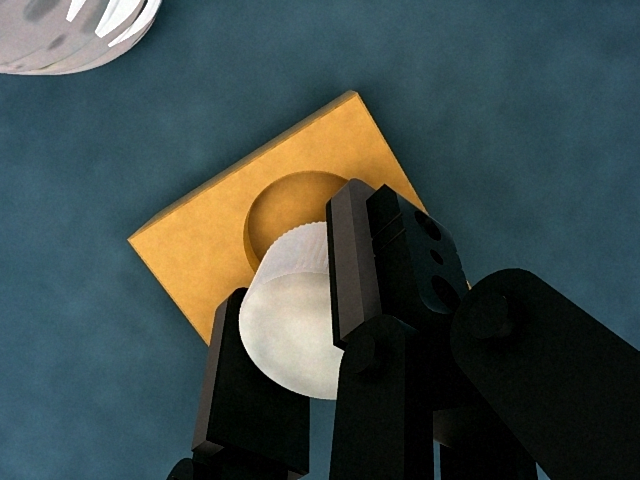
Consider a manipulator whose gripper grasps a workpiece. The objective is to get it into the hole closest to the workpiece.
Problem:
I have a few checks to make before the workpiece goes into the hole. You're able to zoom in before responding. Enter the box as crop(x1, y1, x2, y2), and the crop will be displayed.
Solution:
crop(160, 110, 490, 440)
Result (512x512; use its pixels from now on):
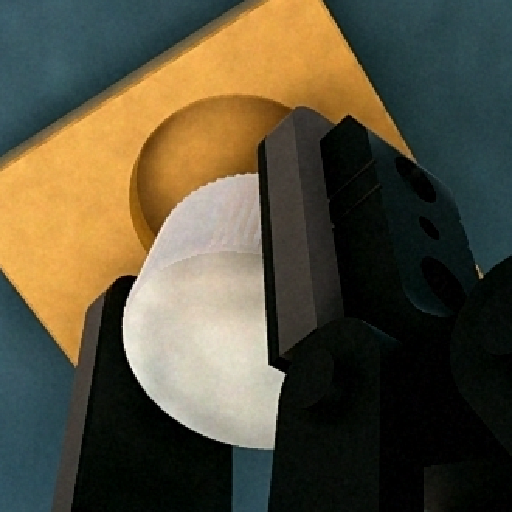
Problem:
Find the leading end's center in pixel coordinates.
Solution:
[270, 275]
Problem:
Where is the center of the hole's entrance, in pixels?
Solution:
[236, 200]
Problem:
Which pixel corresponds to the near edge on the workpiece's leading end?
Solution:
[261, 171]
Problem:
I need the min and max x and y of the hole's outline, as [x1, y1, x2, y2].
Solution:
[129, 94, 343, 298]
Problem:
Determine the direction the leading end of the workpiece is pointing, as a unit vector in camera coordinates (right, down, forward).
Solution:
[0.19, -0.50, 0.84]
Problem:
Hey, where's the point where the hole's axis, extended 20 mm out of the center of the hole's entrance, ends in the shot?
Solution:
[235, 238]
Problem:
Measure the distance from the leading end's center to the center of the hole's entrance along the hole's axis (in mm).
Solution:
30
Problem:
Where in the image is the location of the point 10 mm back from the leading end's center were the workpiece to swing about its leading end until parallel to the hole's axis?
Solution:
[272, 304]
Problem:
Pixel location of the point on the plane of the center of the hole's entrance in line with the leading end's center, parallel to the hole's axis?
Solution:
[264, 210]
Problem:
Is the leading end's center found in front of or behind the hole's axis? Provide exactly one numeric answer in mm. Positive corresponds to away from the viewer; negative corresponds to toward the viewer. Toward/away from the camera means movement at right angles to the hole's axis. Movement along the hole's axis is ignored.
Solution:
2
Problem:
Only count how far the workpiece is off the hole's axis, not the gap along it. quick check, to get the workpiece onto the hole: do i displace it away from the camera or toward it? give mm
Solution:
toward the camera, 2 mm
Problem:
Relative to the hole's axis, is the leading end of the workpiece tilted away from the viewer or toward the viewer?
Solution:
toward
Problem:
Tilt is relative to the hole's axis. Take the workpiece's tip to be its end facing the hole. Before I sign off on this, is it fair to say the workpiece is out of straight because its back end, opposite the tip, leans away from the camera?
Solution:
Yes
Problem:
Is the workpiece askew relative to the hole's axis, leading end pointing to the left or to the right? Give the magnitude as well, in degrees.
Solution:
12° right
